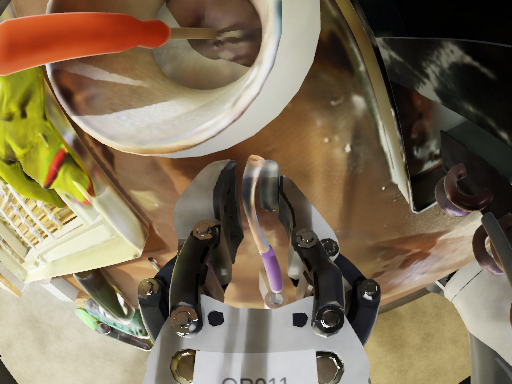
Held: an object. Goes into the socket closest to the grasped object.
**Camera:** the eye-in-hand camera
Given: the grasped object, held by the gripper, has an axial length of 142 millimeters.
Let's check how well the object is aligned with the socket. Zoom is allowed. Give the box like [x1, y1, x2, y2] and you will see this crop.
[220, 240, 320, 340]
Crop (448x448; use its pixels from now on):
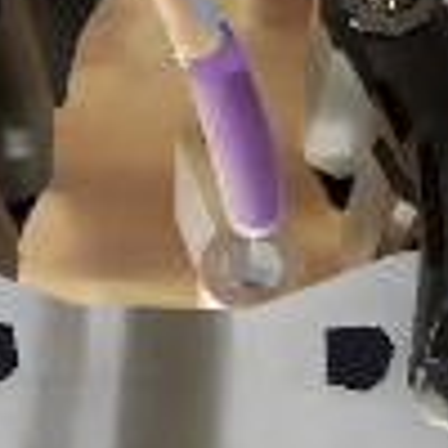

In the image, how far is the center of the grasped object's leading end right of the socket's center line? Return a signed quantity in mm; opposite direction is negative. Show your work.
Leading end at [254, 212], socket at [251, 266]
Gap along the axis ≈ 21.5 mm
Pushed straight in, it lands at [249, 256]
Its miss has a component of 4.0 px left
Scale that way ≈ 4.33 px/mm
Offset = 4.0 / 4.33 = 0.9 mm
Answer: -0.9

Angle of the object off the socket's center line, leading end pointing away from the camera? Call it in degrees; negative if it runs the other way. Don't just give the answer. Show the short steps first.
Leading end at [254, 212]
50 mm back along its center line: [230, 85]
If it were straight, that would be at [270, 77]
The difference has a component of 10.1 px towards the camera
At about 4.49 px/mm, that's 10.1 / 4.49 = 2.2 mm
Its tail end leans asin(2.2 / 50) = 3° that way, so its leading end points away from the camera
Answer: 3

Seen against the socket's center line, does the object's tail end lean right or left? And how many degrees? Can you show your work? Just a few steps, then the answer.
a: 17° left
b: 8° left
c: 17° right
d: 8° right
Leading end at [254, 212]
50 mm back along its center line: [230, 85]
If it were straight, that would be at [270, 77]
The difference has a component of 38.7 px left
At about 5.64 px/mm, that's 38.7 / 5.64 = 6.9 mm
Its tail end leans asin(6.9 / 50) = 8° that way, so its leading end points right
Answer: b
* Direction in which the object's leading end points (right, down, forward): [0.16, 0.77, 0.61]
